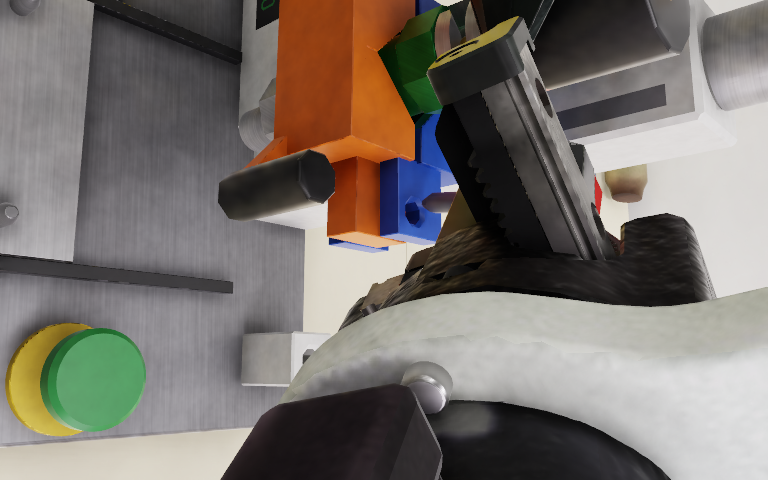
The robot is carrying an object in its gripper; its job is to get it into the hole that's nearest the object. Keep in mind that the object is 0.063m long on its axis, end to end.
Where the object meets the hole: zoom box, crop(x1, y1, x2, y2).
crop(380, 150, 480, 250)
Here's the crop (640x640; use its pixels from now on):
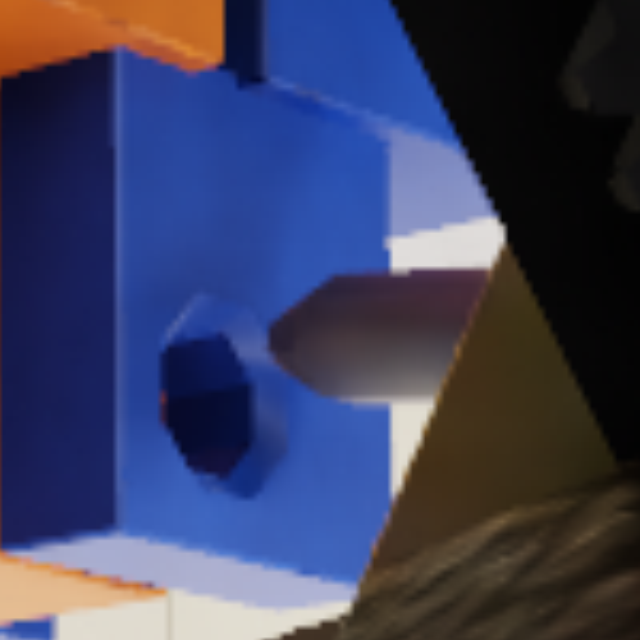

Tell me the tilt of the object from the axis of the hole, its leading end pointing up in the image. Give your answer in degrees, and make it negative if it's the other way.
+6

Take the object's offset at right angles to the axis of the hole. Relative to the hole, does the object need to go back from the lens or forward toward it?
Forward toward the lens, 3 mm.

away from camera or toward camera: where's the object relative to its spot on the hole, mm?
away from camera, 3 mm

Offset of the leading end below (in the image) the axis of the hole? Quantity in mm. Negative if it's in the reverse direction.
-2

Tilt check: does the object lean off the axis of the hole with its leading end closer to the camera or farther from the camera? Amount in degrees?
farther, 16°

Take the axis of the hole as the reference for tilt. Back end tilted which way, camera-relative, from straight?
Toward the camera.
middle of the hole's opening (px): (224, 397)
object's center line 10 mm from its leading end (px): (412, 337)
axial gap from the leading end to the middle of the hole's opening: 2 mm
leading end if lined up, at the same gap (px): (261, 390)
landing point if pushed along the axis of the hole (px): (247, 348)
